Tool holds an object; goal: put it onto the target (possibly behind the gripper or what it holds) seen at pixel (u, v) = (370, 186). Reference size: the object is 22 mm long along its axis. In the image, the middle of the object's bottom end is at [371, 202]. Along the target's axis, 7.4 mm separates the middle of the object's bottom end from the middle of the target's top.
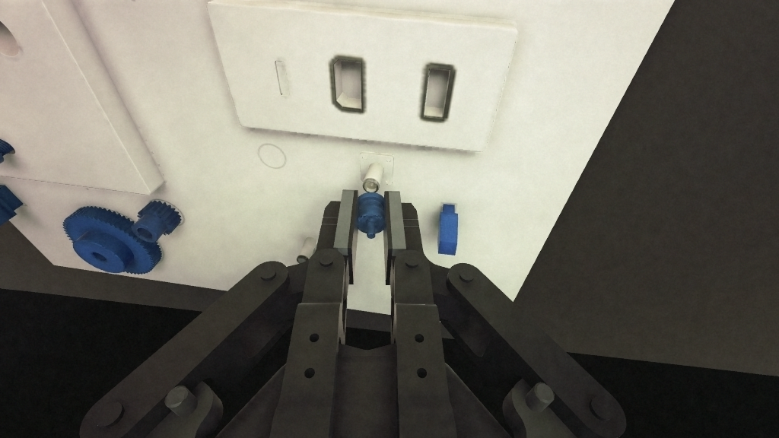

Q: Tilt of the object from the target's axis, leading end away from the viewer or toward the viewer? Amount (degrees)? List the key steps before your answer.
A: Leading end at [371, 202]
20 mm back along its center line: [370, 233]
If it were straight, that would be at [363, 230]
The difference has a component of 0.7 px away from the viewer
At about 1.61 px/mm, that's 0.7 / 1.61 = 0.4 mm
Its back end leans asin(0.4 / 20) = 1° that way, so its leading end points toward the viewer
=> toward, 1 deg
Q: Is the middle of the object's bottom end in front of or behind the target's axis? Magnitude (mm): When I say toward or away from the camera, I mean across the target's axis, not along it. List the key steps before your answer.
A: Leading end at [371, 202], target at [370, 186]
Gap along the axis ≈ 7.4 mm
Pushed straight on, it lands at [373, 192]
Its miss has a component of 4.7 px away from the viewer
Scale that way ≈ 1.6 px/mm
Offset = 4.7 / 1.6 = 2.9 mm
=> behind, 2.9 mm
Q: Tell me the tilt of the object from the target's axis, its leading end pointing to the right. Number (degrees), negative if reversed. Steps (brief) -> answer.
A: Leading end at [371, 202]
20 mm back along its center line: [370, 233]
If it were straight, that would be at [363, 230]
The difference has a component of 8.1 px to the right
At about 2.3 px/mm, that's 8.1 / 2.3 = 3.5 mm
Its back end leans asin(3.5 / 20) = 10° that way, so its leading end points to the left
=> -10
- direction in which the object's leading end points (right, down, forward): [-0.03, -0.72, 0.70]
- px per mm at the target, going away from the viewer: 1.6
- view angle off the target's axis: 38 deg
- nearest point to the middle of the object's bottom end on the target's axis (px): [367, 196]
